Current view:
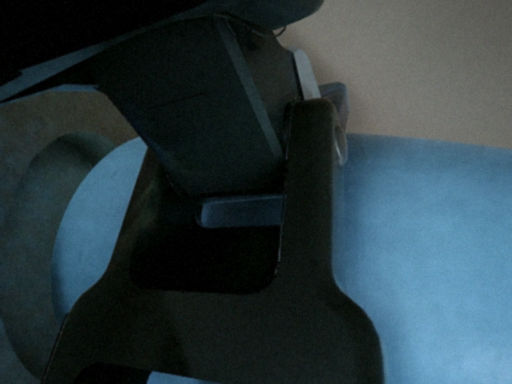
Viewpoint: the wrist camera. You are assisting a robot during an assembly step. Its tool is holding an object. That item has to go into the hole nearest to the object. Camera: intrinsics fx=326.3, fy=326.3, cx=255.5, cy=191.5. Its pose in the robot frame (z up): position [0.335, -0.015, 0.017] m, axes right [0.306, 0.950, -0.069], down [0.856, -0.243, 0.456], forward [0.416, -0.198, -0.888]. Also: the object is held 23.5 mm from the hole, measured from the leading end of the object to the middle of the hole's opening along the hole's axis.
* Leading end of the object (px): (172, 251)
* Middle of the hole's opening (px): (102, 251)
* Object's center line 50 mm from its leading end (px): (312, 275)
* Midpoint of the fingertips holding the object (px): (338, 213)
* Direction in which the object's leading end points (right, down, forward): [-0.85, -0.03, 0.52]
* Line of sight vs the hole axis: 59 deg
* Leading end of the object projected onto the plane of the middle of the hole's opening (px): (107, 254)
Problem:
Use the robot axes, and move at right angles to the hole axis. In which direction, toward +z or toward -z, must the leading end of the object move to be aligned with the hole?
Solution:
+z
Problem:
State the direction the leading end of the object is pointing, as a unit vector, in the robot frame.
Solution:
[-0.07, -0.91, -0.41]
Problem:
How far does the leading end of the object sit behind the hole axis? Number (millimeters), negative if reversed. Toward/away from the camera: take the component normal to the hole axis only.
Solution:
2.8
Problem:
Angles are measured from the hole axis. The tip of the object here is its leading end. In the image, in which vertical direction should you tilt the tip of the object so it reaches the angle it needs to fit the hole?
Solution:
Down
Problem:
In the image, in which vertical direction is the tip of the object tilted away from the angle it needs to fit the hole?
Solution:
Up
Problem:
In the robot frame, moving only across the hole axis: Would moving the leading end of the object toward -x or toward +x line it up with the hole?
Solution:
-x
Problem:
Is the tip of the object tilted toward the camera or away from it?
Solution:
away
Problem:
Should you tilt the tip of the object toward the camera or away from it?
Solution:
toward
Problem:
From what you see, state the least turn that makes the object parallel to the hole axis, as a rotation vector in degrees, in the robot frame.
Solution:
[-24, 5, -7]
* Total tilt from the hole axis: 26 deg
